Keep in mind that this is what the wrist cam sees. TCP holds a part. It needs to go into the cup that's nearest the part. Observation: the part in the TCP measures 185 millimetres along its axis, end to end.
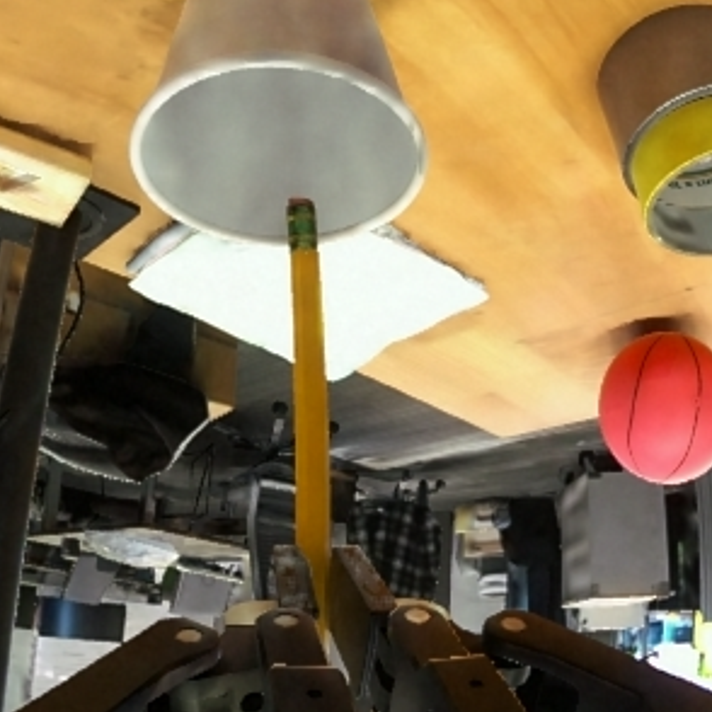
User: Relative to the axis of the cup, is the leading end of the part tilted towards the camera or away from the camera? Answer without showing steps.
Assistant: Towards
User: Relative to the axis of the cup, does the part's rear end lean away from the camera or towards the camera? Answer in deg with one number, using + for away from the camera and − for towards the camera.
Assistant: 6
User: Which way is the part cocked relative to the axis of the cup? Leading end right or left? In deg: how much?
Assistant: Left, 4°
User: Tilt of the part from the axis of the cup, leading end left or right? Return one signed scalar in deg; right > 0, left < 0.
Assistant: -4
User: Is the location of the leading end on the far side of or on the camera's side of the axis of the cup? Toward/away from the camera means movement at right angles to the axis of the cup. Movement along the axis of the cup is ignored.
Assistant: Far side
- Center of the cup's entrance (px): (278, 169)
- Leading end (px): (300, 198)
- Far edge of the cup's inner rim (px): (278, 243)
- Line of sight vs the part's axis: 59°
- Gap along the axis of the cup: 8.2 mm
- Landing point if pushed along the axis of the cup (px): (300, 176)
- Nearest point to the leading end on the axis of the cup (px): (277, 190)
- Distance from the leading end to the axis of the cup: 7.5 mm
